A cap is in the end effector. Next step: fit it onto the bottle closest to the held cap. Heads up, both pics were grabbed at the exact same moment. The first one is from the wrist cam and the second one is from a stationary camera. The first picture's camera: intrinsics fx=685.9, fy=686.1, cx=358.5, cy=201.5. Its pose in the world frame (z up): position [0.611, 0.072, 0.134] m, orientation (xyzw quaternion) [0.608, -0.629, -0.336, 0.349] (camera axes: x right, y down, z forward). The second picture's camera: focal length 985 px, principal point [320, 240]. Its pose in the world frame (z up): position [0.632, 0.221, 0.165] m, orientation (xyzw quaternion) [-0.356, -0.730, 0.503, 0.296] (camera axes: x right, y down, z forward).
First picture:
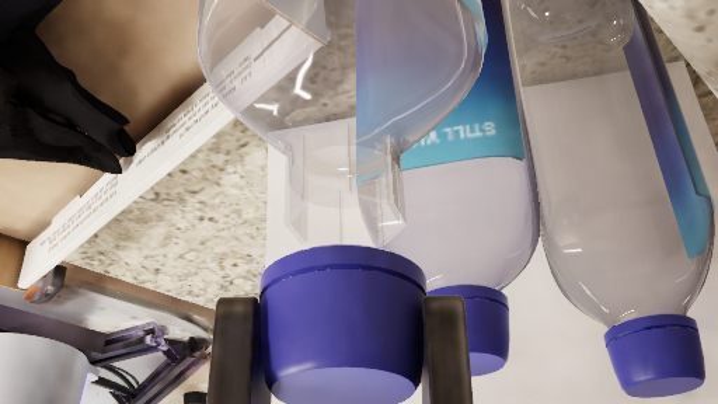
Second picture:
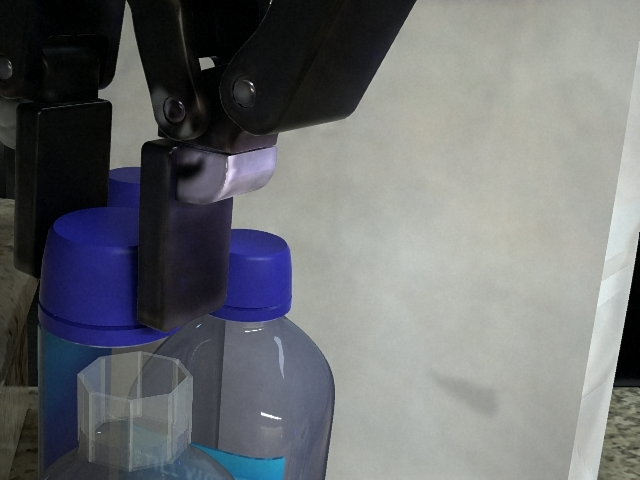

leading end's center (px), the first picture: [343, 280]
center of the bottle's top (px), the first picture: [345, 224]
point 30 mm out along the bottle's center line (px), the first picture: [349, 360]
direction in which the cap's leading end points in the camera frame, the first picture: [-0.01, -0.84, 0.54]
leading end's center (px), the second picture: [113, 318]
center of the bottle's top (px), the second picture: [135, 375]
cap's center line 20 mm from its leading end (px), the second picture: [114, 232]
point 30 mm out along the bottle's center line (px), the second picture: [137, 252]
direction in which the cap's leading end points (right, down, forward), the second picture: [-0.08, 0.94, 0.34]
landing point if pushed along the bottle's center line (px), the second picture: [113, 387]
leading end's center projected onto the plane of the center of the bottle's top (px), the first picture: [341, 206]
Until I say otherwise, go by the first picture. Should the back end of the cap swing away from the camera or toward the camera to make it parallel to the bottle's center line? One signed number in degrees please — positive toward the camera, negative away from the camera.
-0.8
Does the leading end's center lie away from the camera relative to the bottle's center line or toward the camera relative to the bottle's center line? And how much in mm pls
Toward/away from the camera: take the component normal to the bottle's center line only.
toward, 8 mm
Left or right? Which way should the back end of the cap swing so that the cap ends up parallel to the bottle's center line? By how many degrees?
right, 1.0°
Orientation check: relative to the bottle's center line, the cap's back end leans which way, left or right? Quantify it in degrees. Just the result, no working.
left, 1.0°
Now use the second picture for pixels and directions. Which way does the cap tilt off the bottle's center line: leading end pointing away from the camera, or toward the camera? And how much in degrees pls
away, 1.3°
